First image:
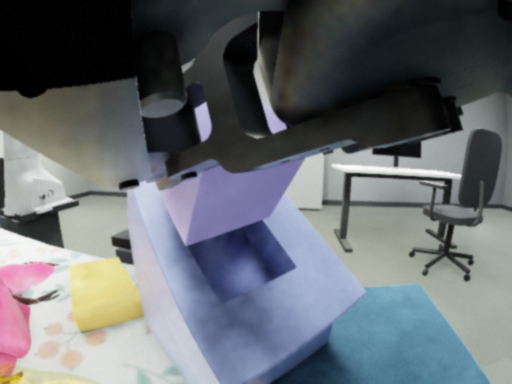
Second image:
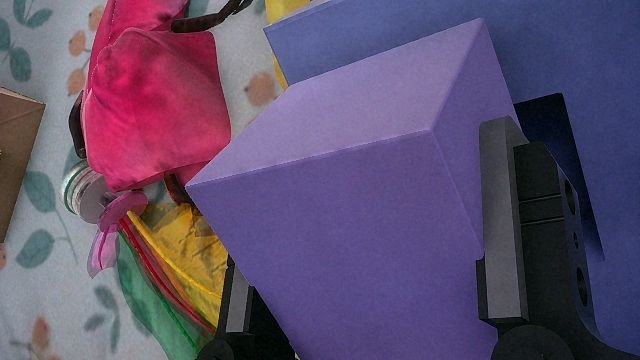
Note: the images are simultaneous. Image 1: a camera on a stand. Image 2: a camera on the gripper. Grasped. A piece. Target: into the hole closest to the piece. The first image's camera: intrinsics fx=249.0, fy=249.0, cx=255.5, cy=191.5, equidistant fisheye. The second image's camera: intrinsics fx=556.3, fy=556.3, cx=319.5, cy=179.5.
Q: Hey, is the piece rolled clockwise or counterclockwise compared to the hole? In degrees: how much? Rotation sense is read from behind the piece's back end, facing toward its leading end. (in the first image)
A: counterclockwise, 1°

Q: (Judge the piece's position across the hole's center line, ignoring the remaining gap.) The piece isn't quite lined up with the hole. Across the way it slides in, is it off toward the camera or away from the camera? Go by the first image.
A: away

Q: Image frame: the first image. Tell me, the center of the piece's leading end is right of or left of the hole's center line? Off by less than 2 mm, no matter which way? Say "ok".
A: left

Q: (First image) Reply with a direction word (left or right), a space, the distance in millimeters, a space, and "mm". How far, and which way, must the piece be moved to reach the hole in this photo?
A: right 24.9 mm

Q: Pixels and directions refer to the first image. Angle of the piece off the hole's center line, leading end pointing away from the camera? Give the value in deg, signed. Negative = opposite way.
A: 6

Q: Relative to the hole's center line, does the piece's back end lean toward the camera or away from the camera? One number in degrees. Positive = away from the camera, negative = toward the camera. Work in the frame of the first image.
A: -6
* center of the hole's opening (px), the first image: [237, 245]
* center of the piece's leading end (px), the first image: [209, 194]
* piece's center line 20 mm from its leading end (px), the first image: [217, 167]
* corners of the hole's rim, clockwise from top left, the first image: [174, 219], [251, 204], [298, 268], [218, 304]
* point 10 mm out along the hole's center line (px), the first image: [243, 234]
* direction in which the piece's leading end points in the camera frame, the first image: [-0.33, 0.66, 0.67]
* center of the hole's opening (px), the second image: [485, 201]
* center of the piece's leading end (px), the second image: [416, 145]
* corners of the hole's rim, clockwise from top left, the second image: [369, 141], [561, 91], [608, 263], [427, 284]
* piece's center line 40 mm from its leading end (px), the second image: [366, 242]
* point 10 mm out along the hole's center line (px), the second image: [481, 219]
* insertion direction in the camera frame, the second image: [0.35, -0.47, 0.81]
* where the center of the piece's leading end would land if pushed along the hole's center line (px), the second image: [428, 122]
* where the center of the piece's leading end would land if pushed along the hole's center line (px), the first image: [203, 212]

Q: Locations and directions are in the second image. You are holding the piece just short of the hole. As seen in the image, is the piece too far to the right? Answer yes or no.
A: No

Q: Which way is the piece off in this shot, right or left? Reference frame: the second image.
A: It's off to the left.

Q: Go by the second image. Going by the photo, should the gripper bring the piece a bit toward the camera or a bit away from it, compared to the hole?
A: A bit away from the camera, 18.2 mm.

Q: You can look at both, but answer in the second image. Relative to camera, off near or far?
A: Near

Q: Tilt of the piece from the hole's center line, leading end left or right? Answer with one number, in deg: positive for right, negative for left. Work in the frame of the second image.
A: 1
